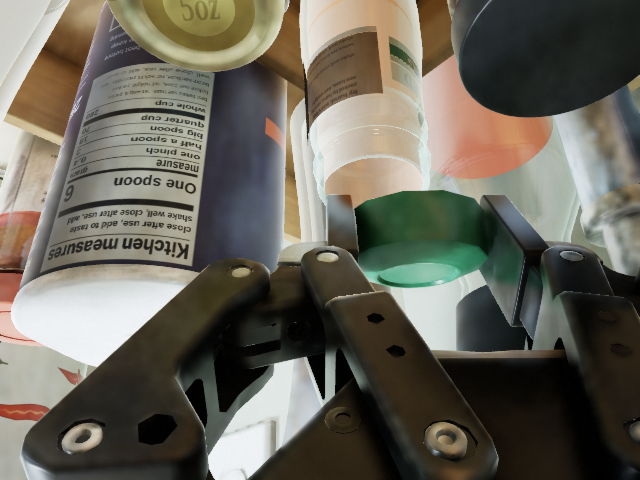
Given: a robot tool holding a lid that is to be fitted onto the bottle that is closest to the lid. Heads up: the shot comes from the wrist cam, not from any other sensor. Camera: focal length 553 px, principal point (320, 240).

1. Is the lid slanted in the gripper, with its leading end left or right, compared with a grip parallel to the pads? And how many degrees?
1° left
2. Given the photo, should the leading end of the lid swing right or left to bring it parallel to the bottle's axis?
left
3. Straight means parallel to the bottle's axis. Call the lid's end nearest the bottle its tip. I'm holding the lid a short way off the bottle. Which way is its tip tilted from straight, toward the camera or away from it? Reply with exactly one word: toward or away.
toward
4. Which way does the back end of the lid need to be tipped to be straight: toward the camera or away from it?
The back end needs to be tipped toward the camera.
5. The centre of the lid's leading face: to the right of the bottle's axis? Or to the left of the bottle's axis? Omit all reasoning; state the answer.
right
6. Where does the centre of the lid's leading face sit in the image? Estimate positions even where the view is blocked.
(412, 219)
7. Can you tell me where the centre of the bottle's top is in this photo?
(373, 189)
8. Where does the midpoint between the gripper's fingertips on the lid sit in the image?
(412, 224)
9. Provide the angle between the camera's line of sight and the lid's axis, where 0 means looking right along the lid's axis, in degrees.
67
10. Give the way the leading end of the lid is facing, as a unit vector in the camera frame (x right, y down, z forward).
[-0.02, -0.93, 0.36]
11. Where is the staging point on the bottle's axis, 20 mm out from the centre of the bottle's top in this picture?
(378, 245)
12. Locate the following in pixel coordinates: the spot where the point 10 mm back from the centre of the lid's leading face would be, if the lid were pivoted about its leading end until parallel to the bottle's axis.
(416, 249)
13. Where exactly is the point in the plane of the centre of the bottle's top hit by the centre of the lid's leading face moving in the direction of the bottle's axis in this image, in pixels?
(408, 185)
